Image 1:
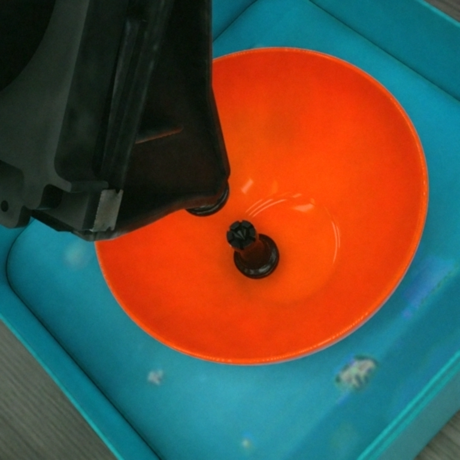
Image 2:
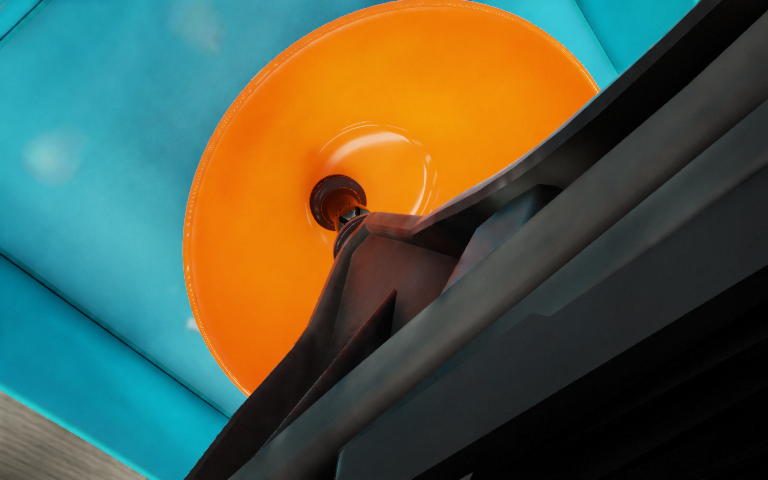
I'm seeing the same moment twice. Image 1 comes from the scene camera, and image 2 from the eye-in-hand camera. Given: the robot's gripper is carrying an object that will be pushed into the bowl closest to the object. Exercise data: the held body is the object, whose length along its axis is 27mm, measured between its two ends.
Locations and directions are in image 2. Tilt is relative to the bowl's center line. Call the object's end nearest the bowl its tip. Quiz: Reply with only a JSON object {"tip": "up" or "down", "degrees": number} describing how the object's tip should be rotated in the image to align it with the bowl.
{"tip": "up", "degrees": 4}

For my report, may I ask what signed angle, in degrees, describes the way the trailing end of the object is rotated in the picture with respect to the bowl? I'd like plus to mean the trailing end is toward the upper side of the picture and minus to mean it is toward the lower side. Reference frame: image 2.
+4°

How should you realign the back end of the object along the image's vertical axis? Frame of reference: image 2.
Tilt it down

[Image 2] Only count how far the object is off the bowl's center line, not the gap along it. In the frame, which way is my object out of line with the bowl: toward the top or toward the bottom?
top

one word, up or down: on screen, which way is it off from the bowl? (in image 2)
up

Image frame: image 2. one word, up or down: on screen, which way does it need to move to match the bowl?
down

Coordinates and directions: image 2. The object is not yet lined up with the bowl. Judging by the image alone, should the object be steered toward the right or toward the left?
Toward the right

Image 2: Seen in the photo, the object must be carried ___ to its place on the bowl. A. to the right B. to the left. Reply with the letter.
A

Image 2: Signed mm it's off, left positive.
15.6 mm
